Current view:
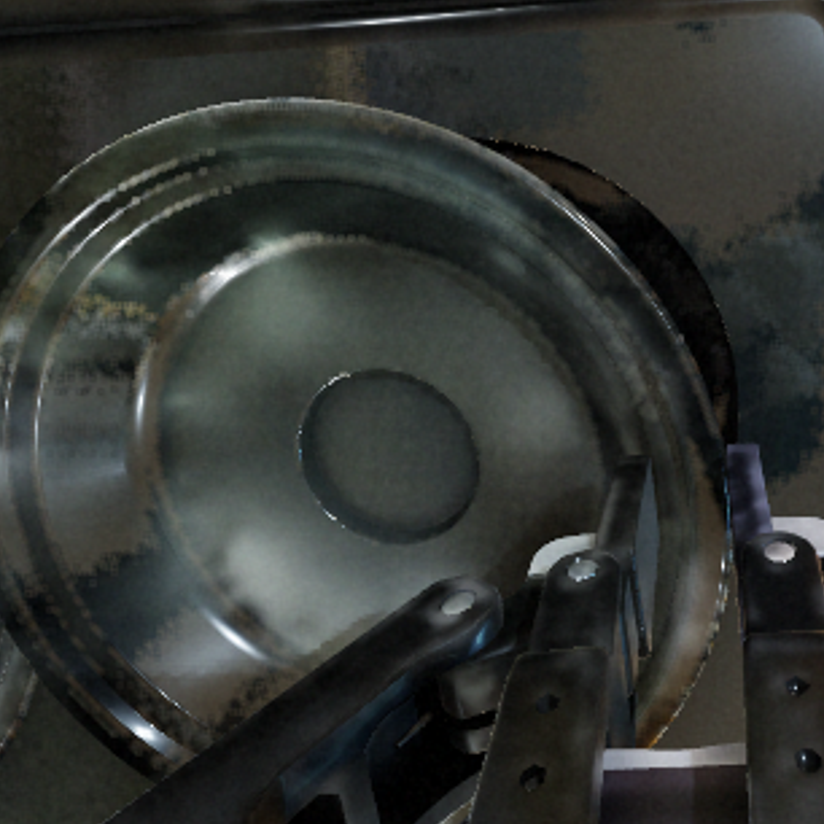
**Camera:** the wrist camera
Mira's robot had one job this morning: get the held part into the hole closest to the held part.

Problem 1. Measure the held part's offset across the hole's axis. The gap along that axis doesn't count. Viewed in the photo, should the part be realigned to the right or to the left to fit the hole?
Right
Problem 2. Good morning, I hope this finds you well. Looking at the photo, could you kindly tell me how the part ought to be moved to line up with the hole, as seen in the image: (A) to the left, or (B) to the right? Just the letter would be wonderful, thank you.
B
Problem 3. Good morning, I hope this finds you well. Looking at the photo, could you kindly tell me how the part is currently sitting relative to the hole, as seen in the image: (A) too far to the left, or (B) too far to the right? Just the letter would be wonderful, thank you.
A
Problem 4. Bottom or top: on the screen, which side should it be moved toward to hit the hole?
top
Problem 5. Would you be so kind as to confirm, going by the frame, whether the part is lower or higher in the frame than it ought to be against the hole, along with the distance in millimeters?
Lower, 6 mm
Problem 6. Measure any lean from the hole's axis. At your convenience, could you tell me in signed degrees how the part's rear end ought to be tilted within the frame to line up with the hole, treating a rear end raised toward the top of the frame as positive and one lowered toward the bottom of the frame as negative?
+9°
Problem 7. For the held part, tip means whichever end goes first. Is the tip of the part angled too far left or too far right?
Too far right
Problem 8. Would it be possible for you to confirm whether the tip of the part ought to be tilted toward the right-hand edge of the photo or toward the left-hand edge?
It ought to be tilted toward the left-hand edge.
